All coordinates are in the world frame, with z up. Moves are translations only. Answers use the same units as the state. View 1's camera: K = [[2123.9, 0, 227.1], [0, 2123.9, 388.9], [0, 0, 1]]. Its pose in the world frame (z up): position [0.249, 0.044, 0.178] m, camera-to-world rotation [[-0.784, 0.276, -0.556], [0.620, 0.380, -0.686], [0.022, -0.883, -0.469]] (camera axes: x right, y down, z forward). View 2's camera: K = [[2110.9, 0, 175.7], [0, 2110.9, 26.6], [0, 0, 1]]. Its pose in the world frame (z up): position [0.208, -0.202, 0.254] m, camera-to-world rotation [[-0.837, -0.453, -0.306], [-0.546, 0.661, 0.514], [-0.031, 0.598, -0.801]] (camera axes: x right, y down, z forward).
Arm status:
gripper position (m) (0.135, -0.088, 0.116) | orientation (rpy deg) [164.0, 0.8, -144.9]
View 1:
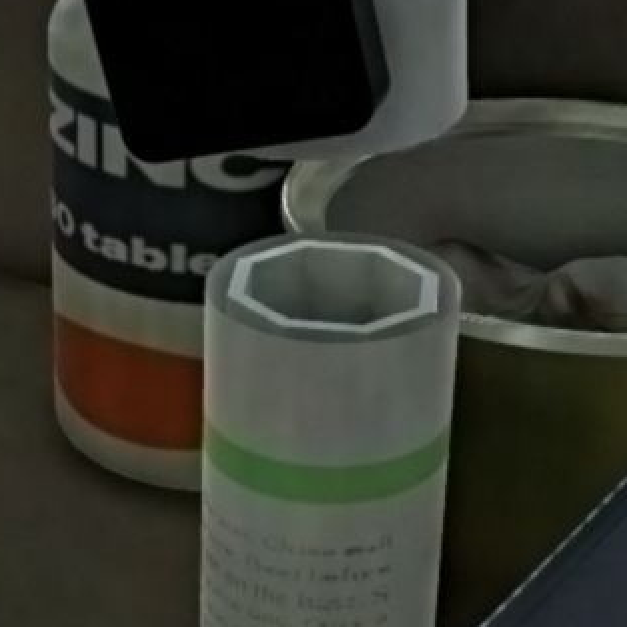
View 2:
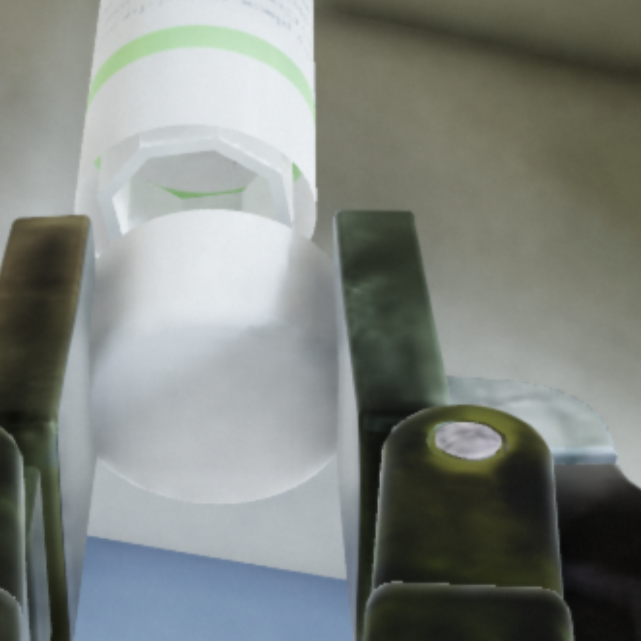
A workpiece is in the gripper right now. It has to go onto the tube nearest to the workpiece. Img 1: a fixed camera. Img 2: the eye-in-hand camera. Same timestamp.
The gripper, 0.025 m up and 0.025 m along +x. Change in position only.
(0.025, 0.000, 0.025)
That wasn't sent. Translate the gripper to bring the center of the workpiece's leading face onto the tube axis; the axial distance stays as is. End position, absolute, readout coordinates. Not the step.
(0.136, -0.085, 0.116)
